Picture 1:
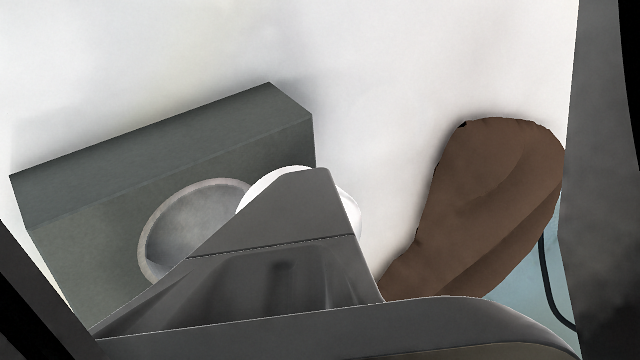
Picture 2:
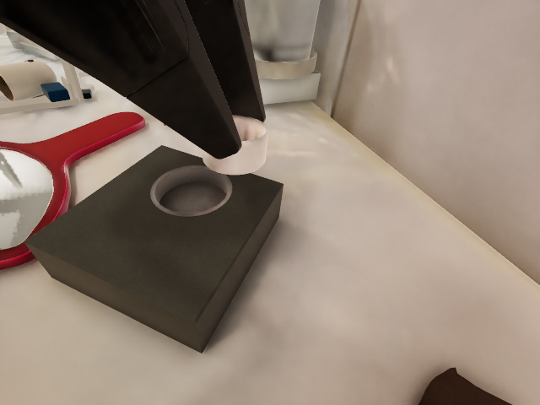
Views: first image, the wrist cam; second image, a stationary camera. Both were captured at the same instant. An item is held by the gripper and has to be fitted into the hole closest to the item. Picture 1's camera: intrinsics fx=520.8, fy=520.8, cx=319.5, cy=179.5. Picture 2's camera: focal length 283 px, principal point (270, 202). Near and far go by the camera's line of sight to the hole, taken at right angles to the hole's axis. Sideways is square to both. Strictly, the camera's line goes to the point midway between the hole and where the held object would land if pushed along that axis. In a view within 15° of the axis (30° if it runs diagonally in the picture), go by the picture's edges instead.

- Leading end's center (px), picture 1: (282, 212)
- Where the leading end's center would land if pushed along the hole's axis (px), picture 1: (254, 182)
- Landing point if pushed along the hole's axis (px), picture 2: (234, 186)
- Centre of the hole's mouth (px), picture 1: (206, 237)
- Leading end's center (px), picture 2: (234, 159)
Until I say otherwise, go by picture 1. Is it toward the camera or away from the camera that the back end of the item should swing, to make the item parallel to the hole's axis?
Away
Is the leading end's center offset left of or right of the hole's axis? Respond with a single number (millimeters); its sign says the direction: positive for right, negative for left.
19.0
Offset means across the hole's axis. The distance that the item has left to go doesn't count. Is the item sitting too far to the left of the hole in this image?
No
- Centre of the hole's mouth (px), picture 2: (192, 188)
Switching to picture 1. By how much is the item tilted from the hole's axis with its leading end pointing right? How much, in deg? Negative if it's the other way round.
1
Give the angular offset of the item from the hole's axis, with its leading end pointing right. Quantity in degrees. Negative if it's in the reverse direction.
1
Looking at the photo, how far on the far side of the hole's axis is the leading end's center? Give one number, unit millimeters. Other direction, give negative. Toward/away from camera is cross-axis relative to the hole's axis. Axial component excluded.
-4.4
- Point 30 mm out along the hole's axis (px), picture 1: (259, 311)
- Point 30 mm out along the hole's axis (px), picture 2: (184, 129)
